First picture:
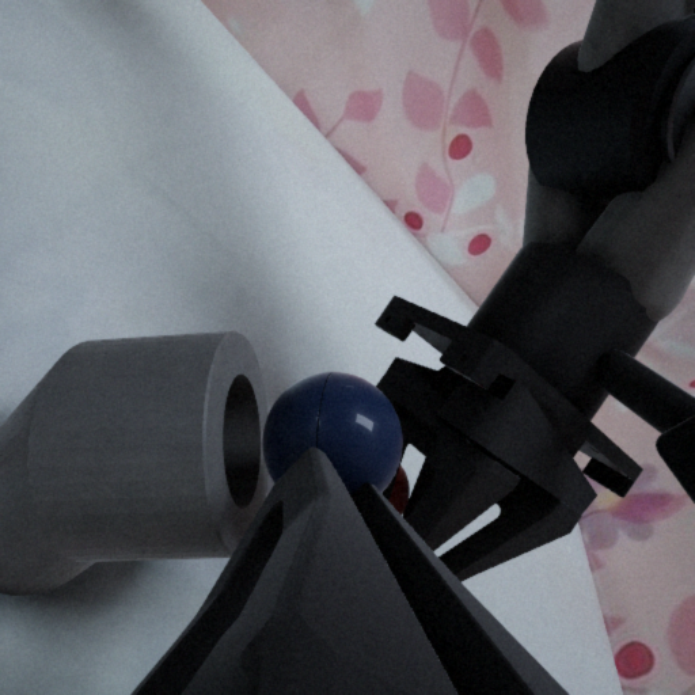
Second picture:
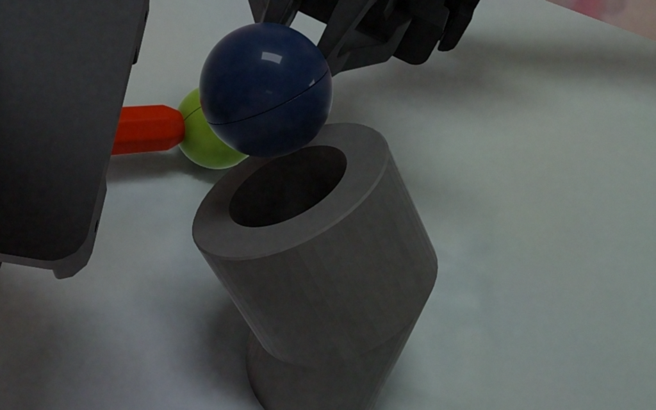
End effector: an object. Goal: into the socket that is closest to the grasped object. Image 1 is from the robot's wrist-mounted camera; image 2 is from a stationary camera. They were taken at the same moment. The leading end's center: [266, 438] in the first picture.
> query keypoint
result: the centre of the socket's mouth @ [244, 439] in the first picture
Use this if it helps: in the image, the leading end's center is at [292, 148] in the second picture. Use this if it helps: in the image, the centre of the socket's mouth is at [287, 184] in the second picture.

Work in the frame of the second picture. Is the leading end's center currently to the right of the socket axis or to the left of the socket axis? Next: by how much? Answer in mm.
right, 5.9 mm
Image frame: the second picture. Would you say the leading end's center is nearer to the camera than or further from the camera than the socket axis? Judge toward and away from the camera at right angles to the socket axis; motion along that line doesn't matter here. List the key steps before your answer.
The second picture: leading end at [292, 148], socket at [287, 184]
The first picture: leading end at [266, 438], socket at [244, 439]
Let g be the gap along the axis, d the offset away from the second picture's camera, and s the offset to the right in the second picture
s ≈ 5.9 mm
In the second picture it looks 7.7 mm out along the axis: 0.89 g + 0.46 d - 0.01 s = 7.7
In the first picture it looks -0.1 mm across the axis (down is positive): 0.94 d - 0.35 s = -0.1
Solving: g = 7.6 mm, d = 2.1 mm
Answer: further
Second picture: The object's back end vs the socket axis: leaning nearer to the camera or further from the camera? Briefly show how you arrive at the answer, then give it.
Leading end at [292, 148]
30 mm back along its center line: [246, 46]
If it were straight, that would be at [242, 52]
The difference has a component of 3.9 px further from the camera
At about 1.22 px/mm, that's 3.9 / 1.22 = 3.2 mm
Its back end leans asin(3.2 / 30) = 6° that way, so its leading end points nearer to the camera
Answer: further
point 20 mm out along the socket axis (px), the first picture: [317, 436]
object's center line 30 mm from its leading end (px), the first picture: [383, 443]
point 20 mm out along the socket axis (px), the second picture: [254, 124]
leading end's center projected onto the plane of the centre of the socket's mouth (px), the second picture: [304, 170]
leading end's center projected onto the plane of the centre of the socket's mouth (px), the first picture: [237, 440]
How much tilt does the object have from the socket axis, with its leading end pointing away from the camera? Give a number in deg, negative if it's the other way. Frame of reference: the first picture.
5
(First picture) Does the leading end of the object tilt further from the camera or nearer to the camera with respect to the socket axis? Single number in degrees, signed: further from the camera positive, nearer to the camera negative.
5
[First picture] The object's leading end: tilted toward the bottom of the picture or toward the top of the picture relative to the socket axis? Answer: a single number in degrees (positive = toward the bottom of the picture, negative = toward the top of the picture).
-5
